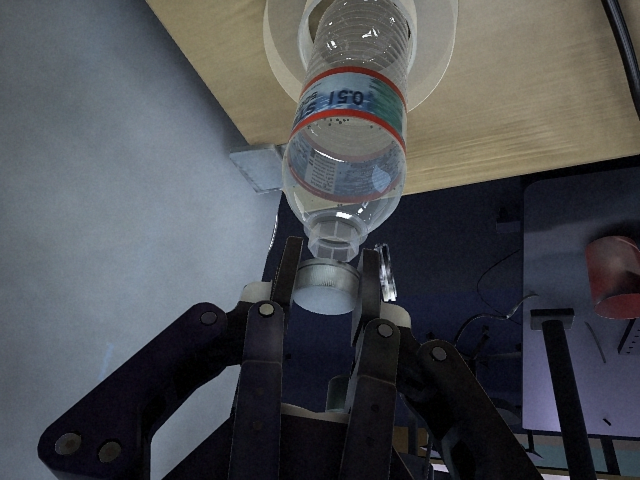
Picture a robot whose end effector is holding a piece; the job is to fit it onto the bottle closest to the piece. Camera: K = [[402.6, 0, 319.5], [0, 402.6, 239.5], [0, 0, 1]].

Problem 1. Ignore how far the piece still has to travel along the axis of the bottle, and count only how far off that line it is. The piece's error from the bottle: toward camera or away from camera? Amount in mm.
Toward camera, 5.1 mm.
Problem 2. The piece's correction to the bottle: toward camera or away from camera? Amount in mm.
Away from camera, 5.1 mm.
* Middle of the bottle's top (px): [332, 250]
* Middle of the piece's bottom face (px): [328, 275]
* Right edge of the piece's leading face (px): [361, 280]
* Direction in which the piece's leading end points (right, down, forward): [0.13, -0.82, 0.56]
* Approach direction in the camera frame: [0.13, -0.82, 0.56]
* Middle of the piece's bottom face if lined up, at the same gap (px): [328, 281]
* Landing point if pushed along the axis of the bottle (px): [332, 244]
